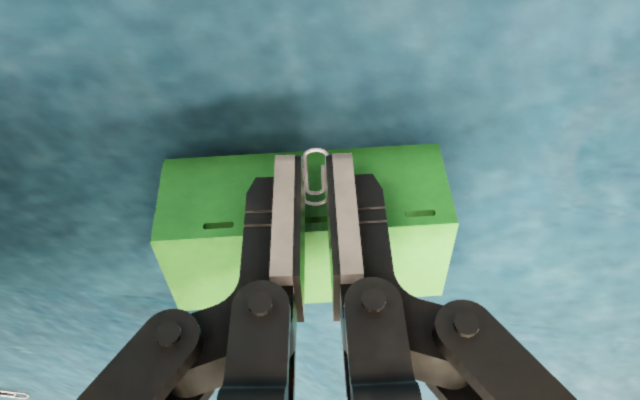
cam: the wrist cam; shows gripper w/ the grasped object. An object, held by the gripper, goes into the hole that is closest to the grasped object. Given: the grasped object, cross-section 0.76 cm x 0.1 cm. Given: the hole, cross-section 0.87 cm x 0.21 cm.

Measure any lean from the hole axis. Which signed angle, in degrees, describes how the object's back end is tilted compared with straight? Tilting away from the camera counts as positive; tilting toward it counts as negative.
-11°
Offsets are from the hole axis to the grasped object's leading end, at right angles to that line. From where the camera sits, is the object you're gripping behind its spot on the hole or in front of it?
Behind
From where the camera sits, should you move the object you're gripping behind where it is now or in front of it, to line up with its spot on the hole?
In front
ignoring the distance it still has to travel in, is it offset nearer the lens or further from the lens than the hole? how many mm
further from the lens, 5.0 mm
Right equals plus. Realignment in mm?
0.7 mm
